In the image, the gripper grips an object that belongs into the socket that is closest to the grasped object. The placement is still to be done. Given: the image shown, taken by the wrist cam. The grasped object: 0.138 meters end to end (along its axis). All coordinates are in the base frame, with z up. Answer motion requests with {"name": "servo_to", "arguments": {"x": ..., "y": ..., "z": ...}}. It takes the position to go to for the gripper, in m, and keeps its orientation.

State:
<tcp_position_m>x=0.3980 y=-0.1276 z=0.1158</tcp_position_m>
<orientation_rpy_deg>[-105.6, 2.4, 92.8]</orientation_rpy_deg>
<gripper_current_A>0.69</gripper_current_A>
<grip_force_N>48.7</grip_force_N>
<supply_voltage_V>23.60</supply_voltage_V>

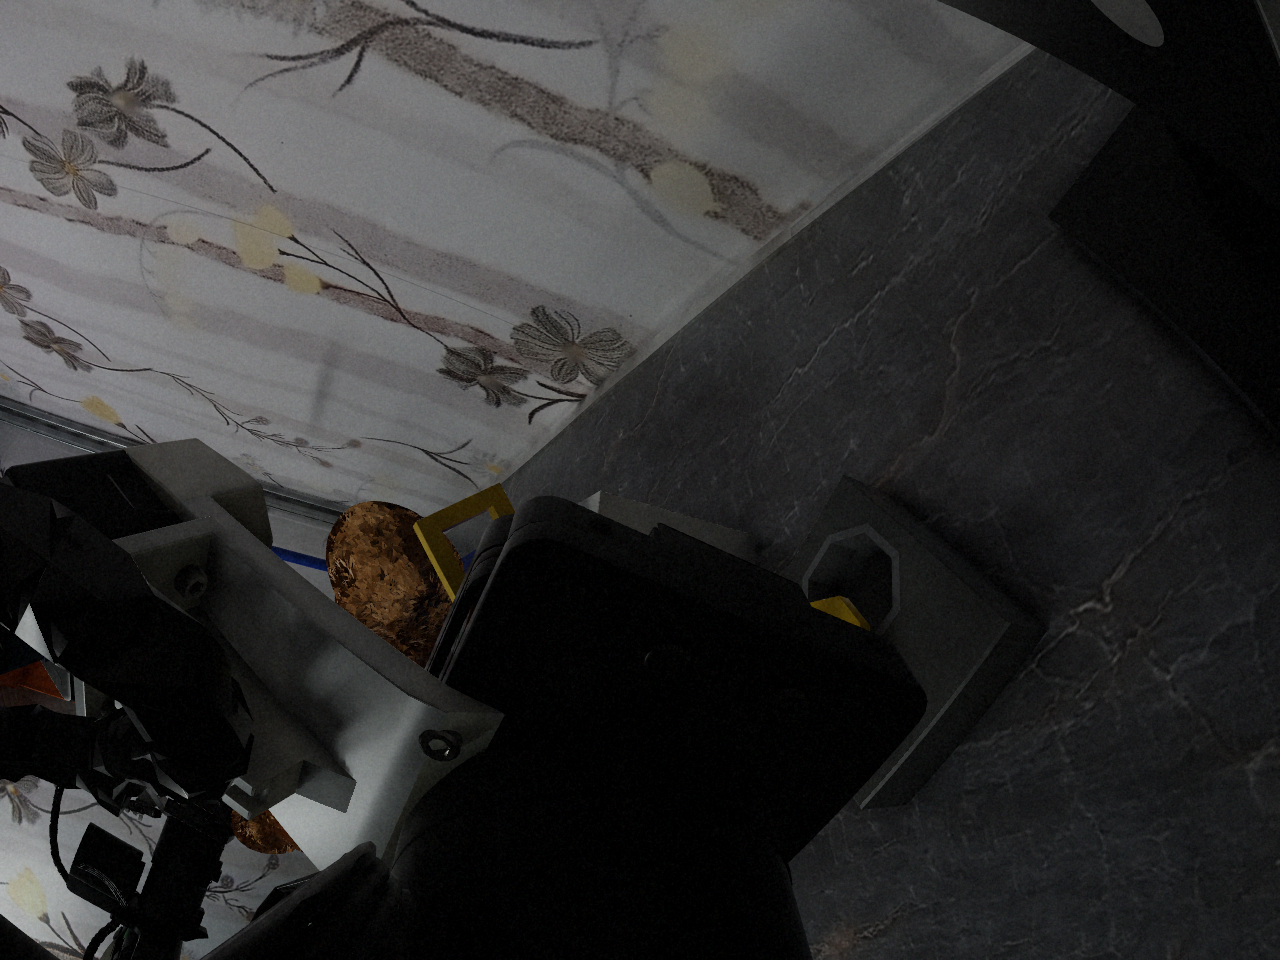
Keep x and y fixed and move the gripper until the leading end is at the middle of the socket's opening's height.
{"name": "servo_to", "arguments": {"x": 0.3980, "y": -0.1276, "z": 0.1099}}
